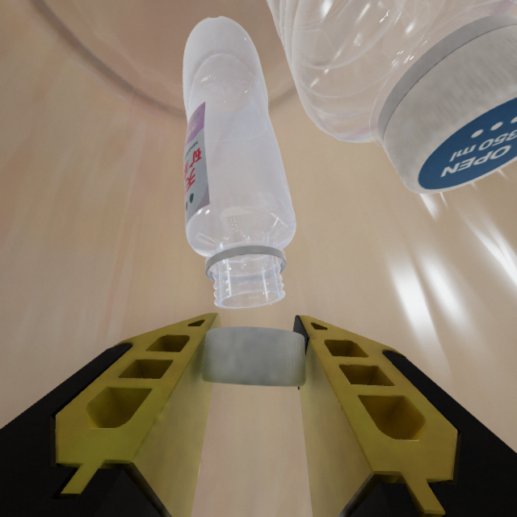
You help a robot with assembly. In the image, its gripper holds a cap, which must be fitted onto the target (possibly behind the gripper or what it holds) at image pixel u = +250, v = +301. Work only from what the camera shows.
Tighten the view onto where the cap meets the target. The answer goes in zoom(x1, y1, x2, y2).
zoom(150, 250, 330, 430)
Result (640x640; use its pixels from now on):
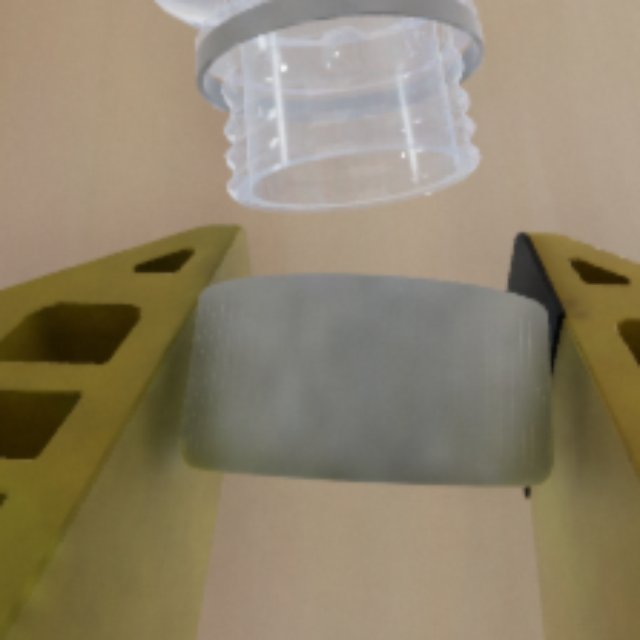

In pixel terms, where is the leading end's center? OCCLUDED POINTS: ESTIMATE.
(373, 308)

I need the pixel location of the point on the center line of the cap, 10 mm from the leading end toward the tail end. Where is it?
(367, 418)

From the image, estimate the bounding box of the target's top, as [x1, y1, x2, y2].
[227, 146, 481, 213]

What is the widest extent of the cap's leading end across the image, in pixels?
347 px

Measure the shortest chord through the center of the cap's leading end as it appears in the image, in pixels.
57 px

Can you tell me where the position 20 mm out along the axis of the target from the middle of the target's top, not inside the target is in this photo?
(379, 376)

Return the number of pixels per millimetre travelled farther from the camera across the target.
2.0

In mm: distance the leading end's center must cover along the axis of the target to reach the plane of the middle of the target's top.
13.7 mm

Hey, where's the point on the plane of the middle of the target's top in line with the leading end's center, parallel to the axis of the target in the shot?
(357, 176)

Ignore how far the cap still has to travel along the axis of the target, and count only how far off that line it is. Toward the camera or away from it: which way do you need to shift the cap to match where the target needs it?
Away

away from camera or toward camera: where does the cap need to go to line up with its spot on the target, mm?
away from camera, 3.6 mm

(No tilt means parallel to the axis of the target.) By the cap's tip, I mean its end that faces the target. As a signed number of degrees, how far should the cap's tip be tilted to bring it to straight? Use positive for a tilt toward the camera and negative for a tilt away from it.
+5°

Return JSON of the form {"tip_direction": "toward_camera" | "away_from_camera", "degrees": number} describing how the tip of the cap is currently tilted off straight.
{"tip_direction": "away_from_camera", "degrees": 5}

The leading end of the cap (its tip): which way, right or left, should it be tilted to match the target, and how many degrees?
Left, 10°

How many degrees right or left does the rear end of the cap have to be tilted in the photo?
10° right.
